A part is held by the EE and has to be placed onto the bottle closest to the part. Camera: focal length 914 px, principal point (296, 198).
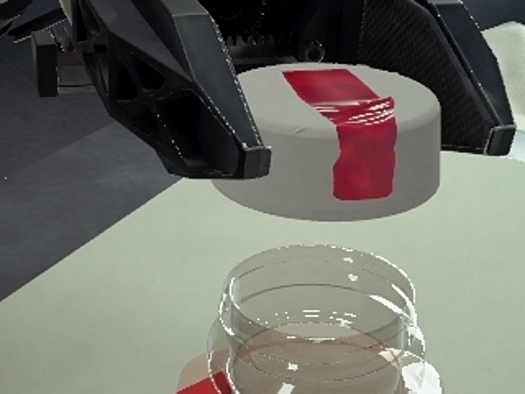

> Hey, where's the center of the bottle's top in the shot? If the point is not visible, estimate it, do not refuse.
(319, 287)
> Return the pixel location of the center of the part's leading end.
(323, 173)
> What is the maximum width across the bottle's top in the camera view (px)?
193 px
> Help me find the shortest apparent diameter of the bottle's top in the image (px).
97 px
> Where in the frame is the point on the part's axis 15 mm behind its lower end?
(327, 90)
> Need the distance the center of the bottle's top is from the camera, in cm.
16.8 cm
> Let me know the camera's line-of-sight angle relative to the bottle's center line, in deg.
60.0°
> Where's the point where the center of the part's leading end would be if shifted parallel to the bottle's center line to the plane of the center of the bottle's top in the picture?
(318, 282)
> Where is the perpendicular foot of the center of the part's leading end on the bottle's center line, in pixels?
(324, 176)
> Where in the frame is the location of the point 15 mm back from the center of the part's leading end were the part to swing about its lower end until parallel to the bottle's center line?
(328, 90)
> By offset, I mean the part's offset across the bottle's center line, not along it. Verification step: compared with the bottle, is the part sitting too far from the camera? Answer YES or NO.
YES
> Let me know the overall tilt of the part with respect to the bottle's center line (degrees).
0.5°
